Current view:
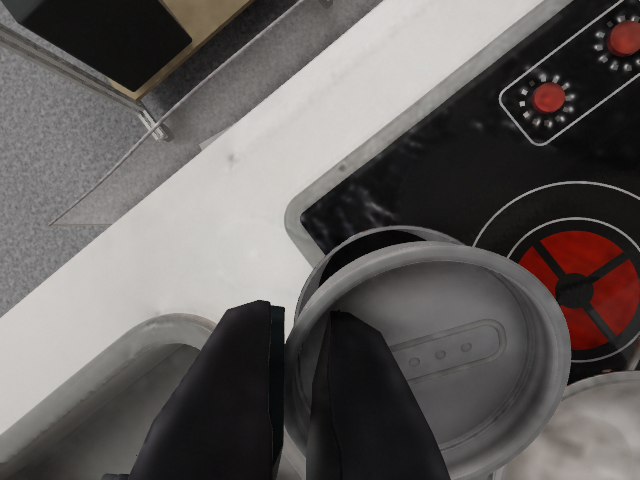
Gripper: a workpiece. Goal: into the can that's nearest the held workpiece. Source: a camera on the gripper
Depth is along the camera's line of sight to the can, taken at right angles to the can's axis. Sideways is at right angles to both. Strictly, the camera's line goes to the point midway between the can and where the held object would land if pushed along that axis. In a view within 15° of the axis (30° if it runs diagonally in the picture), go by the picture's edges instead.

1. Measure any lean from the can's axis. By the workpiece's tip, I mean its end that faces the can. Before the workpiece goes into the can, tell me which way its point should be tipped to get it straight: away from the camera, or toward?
Away
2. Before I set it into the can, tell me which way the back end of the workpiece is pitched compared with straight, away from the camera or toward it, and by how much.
Away from the camera by 18.6°
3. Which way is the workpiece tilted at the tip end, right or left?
Left
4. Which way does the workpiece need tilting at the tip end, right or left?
Right
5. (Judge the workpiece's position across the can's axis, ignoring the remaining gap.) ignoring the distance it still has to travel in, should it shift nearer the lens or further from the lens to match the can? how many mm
nearer the lens, 0.6 mm
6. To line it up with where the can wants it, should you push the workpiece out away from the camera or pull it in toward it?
Pull in
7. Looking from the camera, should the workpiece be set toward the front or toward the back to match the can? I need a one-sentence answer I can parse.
It should be set toward the front.
